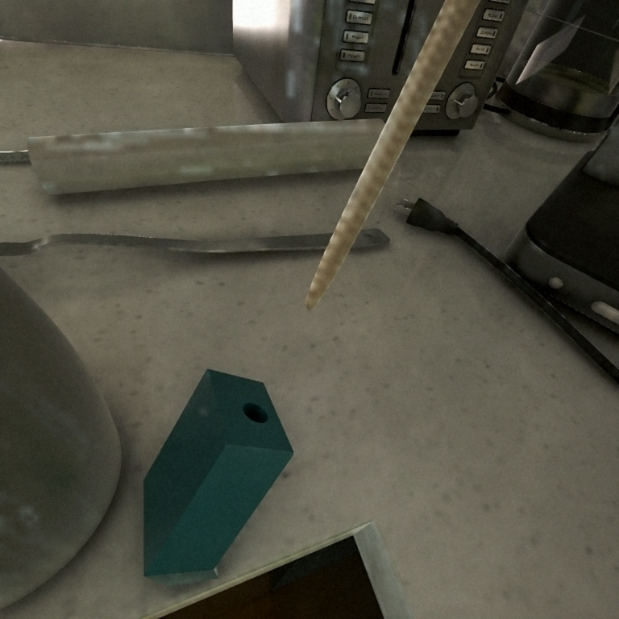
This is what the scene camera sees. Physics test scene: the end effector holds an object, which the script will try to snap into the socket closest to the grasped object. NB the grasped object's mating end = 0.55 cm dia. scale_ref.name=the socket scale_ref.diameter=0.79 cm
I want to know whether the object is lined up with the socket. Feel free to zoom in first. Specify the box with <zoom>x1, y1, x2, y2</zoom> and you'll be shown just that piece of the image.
<zoom>130, 230, 390, 490</zoom>
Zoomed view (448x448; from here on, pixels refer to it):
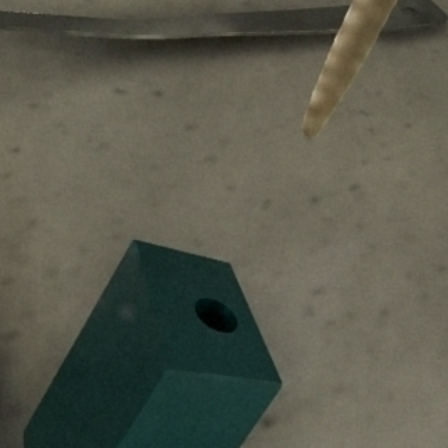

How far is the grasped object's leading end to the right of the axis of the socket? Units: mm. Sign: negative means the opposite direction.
-3.0

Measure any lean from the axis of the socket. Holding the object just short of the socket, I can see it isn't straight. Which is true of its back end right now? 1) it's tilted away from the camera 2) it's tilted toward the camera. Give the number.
2

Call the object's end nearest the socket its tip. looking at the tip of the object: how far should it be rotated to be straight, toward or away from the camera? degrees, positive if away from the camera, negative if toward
-9°

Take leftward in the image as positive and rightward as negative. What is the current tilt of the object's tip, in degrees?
-5°

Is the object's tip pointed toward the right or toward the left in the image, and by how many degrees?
Toward the right, 5°

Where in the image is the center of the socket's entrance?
(216, 315)

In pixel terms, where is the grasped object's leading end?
(307, 134)

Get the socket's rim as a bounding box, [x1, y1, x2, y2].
[194, 298, 237, 332]

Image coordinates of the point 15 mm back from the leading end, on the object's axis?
(351, 47)

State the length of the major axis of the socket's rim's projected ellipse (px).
49 px

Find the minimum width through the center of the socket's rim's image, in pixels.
27 px

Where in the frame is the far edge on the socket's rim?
(223, 303)

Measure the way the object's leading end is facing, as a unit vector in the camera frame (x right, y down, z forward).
[-0.42, 0.83, 0.38]

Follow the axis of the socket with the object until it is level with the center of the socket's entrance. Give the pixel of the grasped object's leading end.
(200, 305)

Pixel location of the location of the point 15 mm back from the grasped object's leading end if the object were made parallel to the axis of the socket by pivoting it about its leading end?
(360, 49)
